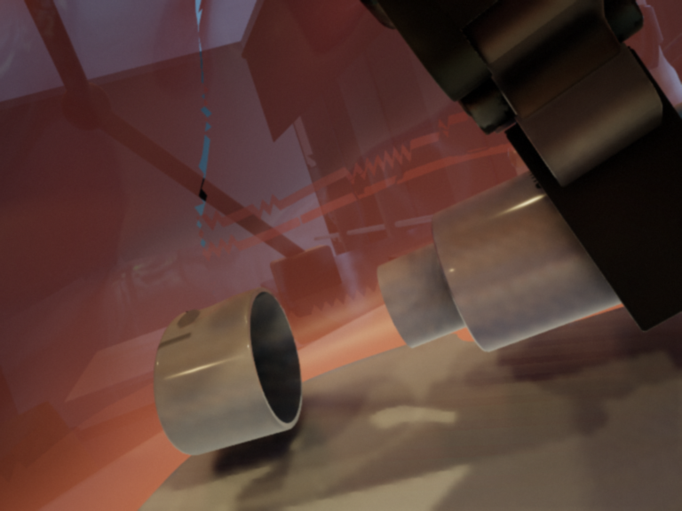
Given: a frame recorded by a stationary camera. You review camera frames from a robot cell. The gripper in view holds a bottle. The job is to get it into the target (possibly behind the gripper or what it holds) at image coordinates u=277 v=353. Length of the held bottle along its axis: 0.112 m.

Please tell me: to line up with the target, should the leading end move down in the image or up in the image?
Down
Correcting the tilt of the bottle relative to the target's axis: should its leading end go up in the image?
Yes
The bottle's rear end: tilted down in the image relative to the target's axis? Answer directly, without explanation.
No
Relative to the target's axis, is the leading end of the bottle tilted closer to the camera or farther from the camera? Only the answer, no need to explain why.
Farther
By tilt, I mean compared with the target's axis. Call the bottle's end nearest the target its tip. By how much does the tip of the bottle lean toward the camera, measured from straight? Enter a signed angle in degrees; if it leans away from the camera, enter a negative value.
-10°
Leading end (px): (396, 306)
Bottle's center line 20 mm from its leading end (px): (488, 268)
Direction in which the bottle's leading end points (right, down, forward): [-0.89, 0.39, 0.25]
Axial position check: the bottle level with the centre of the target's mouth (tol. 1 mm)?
No
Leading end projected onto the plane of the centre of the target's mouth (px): (275, 344)
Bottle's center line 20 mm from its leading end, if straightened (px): (491, 276)
